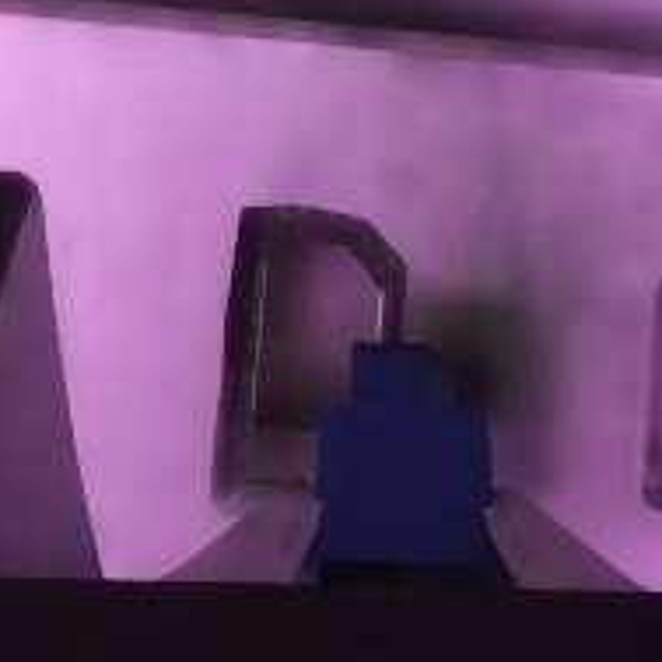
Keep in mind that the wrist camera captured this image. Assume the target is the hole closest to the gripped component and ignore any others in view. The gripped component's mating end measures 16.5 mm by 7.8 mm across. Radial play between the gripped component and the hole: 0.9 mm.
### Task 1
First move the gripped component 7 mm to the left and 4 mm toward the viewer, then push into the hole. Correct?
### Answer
Not yet. Swing the gripped component's tail end 15 deg toward the viewer, pivoting on its leading end. Turn it 4 deg clockwise, as seen from its tail end. Then make that move, and slide it straight in.

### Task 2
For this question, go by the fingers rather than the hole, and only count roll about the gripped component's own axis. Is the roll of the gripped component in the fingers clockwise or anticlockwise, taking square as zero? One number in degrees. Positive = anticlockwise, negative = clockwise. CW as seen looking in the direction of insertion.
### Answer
-1

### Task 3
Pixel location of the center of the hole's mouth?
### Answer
(315, 365)

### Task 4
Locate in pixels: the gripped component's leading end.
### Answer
(400, 444)

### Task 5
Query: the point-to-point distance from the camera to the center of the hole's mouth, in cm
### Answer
18.1 cm

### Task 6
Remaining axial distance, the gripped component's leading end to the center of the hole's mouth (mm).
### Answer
4 mm

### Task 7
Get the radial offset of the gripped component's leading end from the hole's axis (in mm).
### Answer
8 mm
